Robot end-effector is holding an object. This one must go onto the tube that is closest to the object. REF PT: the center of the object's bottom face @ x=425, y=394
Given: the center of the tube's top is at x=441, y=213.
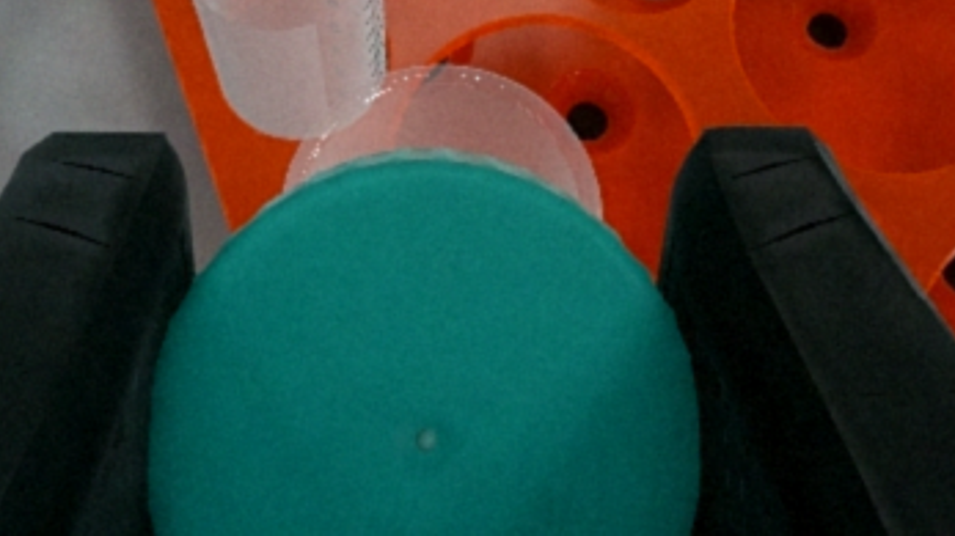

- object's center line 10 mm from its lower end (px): x=423, y=442
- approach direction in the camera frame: [-0.02, 0.46, 0.89]
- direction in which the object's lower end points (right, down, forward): [-0.01, 0.12, 0.99]
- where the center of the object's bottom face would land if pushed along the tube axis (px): x=424, y=425
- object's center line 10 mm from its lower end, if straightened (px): x=427, y=342
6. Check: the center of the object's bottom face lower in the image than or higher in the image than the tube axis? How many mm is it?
lower, 11 mm
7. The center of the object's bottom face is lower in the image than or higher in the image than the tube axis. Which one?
lower
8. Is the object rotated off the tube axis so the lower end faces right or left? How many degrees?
right, 1°
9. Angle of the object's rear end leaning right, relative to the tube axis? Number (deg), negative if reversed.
-1
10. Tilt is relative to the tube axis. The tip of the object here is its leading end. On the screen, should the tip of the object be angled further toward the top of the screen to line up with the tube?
No
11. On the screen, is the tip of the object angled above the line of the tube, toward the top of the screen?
Yes
